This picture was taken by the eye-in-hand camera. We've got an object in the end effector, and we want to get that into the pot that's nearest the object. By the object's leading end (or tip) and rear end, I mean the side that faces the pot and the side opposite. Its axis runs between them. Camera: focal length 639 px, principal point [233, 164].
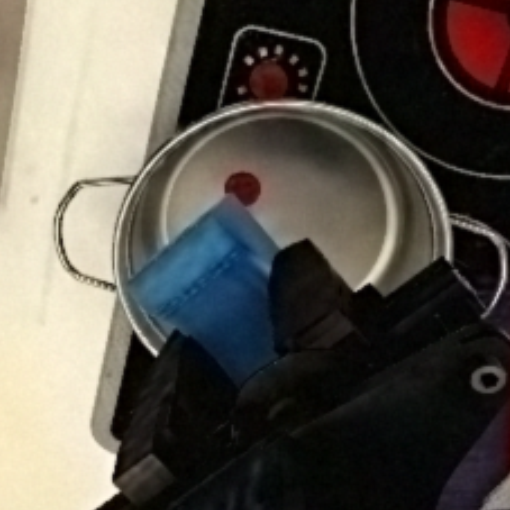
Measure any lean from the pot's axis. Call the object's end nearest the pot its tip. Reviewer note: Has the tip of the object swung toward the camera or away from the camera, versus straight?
The tip has swung 11° away from the camera.
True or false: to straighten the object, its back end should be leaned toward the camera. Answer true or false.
false
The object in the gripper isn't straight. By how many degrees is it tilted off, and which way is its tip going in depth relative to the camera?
11°, tip away from the camera
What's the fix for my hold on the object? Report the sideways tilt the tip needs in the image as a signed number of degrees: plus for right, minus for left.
-8°
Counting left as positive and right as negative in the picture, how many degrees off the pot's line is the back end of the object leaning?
8°
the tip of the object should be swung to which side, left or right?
left
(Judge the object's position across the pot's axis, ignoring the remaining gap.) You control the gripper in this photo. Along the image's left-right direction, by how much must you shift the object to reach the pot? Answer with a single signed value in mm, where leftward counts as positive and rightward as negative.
-6.2 mm
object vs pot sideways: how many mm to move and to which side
6.2 mm, right
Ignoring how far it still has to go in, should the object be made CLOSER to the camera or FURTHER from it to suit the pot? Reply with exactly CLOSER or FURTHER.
CLOSER
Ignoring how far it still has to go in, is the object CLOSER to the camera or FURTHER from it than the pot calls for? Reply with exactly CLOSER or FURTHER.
FURTHER
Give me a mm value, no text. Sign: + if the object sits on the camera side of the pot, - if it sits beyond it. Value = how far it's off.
-5.9
